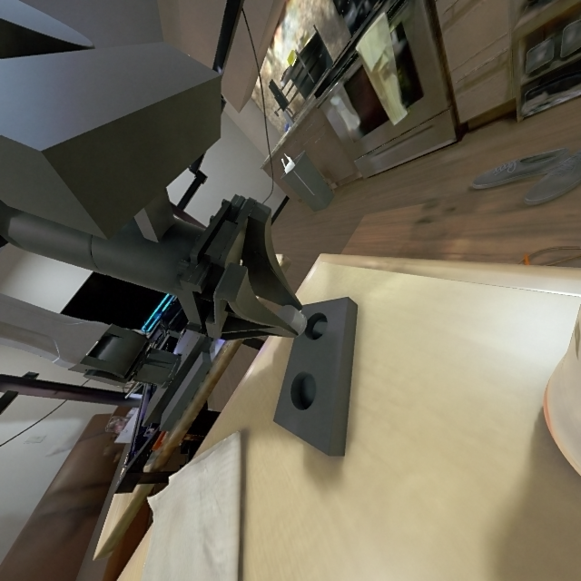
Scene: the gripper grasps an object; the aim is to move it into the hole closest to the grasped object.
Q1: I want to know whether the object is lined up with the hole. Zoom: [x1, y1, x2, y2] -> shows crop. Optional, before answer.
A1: [260, 270, 360, 370]
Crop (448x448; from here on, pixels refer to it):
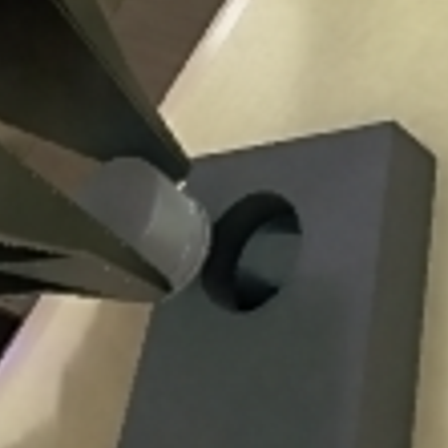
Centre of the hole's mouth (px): (248, 249)
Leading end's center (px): (159, 245)
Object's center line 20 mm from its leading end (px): (115, 213)
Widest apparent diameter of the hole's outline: 130 px
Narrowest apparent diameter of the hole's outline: 92 px
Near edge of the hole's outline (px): (292, 273)
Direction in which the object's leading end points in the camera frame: [0.57, 0.53, 0.62]
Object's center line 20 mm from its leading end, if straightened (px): (104, 215)
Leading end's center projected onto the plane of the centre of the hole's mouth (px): (186, 261)

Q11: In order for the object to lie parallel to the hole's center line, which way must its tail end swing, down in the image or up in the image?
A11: Down

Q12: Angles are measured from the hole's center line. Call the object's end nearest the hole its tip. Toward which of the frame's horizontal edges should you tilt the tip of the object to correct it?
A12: Toward the top edge

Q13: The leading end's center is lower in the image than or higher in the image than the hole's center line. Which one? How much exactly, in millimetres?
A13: Lower, 11 mm

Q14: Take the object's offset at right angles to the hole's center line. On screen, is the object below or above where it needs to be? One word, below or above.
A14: below

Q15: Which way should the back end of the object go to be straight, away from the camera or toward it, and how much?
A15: Away from the camera, 9 degrees.

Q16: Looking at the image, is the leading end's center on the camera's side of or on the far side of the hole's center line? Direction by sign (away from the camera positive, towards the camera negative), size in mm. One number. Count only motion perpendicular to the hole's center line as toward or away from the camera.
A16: 19
